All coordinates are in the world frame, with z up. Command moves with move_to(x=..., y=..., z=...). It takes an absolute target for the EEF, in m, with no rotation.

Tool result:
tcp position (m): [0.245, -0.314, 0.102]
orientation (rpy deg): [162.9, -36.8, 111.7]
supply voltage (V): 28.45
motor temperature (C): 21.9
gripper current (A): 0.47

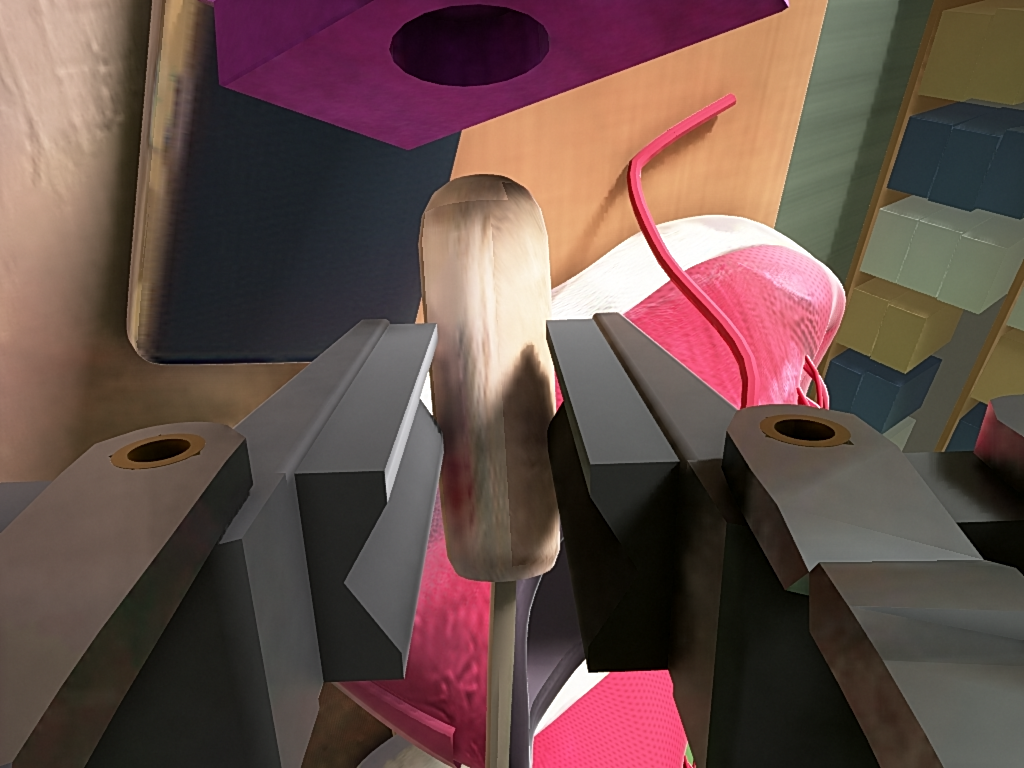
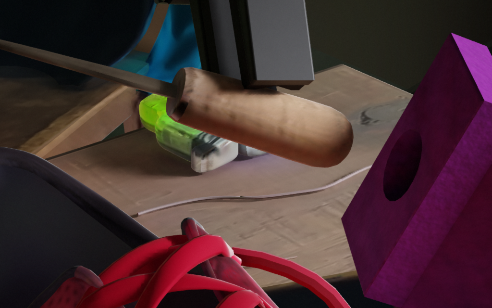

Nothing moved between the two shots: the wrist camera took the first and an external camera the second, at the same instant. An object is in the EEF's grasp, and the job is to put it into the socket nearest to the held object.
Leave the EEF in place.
move_to(x=0.245, y=-0.314, z=0.102)
